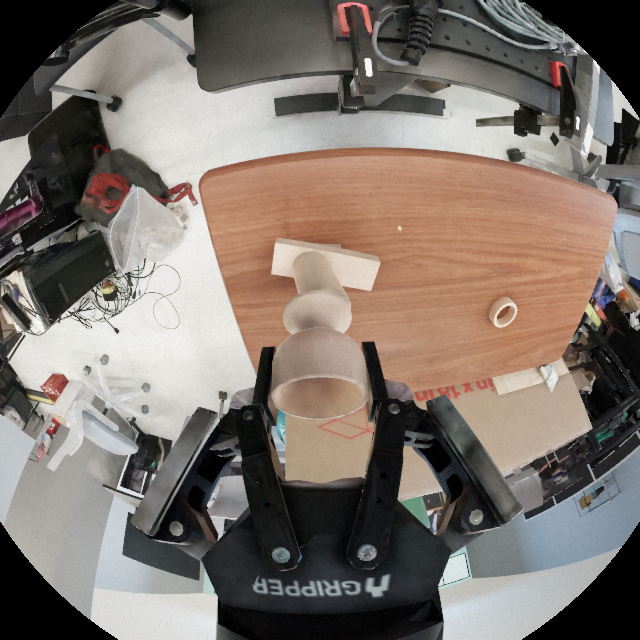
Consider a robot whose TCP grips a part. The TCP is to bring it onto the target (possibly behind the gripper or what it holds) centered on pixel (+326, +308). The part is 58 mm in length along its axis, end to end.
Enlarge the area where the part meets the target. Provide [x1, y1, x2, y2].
[200, 230, 410, 440]
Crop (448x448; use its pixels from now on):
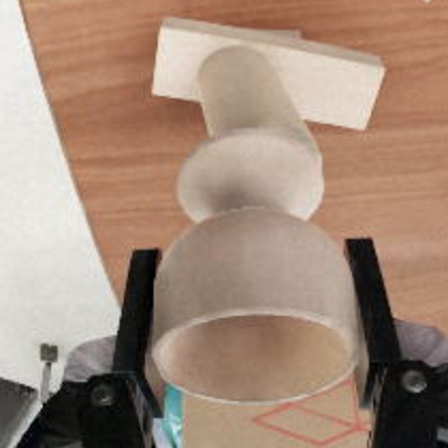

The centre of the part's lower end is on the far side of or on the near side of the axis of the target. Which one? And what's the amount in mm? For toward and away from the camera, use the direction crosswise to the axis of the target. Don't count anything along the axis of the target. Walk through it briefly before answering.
Leading end at x=250, y=182, target at x=270, y=167
Gap along the axis ≈ 9.7 mm
Pushed straight on, it lands at x=249, y=163
Its miss has a component of 4.9 px to the near side
Scale that way ≈ 2.77 px/mm
Offset = 4.9 / 2.77 = 1.8 mm
Answer: 1.8 mm to the near side

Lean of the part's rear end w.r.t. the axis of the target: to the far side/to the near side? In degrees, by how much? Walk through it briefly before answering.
If it were straight, the part would be seen about 35° from end-on
It's seen about 44° from end-on
Its rear end leans 44 - 35 = 9° to the far side, so its leading end points to the near side
Answer: 9° to the far side
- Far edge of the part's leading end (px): x=253, y=229
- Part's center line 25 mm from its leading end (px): x=252, y=250
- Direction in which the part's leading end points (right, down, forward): [-0.03, -0.71, 0.70]
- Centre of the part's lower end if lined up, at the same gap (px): x=271, y=185
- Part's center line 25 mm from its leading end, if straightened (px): x=251, y=239
